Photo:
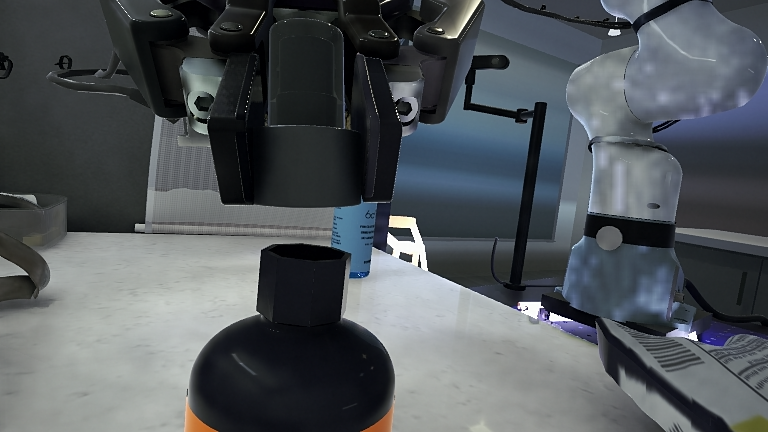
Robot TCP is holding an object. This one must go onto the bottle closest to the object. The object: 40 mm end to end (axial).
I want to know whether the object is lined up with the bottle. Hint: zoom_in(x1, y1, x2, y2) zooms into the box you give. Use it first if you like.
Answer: zoom_in(150, 0, 480, 330)
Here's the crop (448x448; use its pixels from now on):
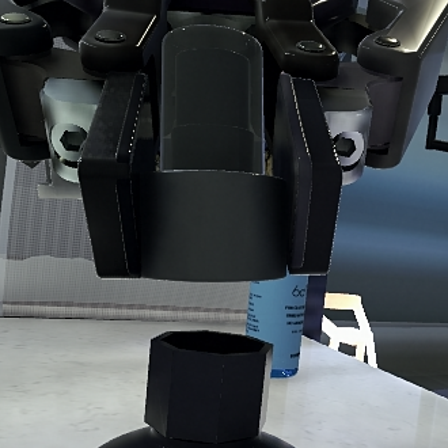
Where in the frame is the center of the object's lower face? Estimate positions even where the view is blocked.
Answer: (213,276)
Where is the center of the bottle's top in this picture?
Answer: (213,341)
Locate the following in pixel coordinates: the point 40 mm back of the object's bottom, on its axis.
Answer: (213,41)
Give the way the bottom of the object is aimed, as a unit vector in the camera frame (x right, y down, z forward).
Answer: [-0.02, 1.00, 0.10]
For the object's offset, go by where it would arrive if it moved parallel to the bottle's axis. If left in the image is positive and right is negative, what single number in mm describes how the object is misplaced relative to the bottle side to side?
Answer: +1.1 mm
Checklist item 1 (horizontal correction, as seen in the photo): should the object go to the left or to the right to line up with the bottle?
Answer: Right
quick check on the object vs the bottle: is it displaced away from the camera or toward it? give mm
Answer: away from the camera, 4.5 mm
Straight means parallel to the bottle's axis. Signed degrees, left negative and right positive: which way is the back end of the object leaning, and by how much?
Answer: -5°
